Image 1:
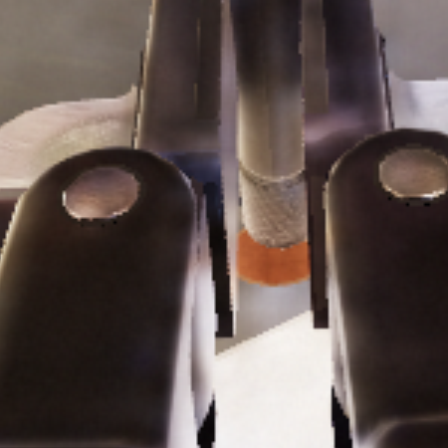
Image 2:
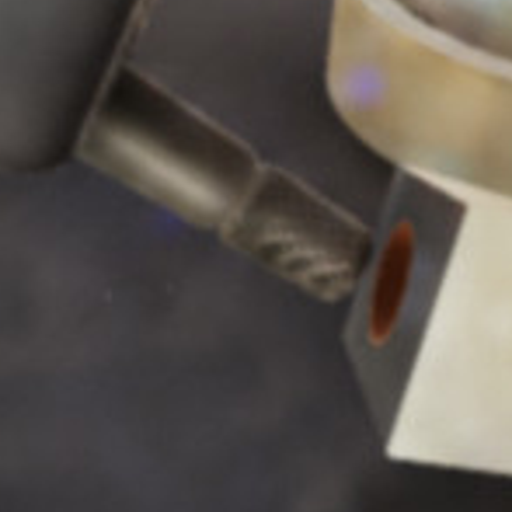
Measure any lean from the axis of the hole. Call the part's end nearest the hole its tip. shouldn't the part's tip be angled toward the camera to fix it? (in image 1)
yes
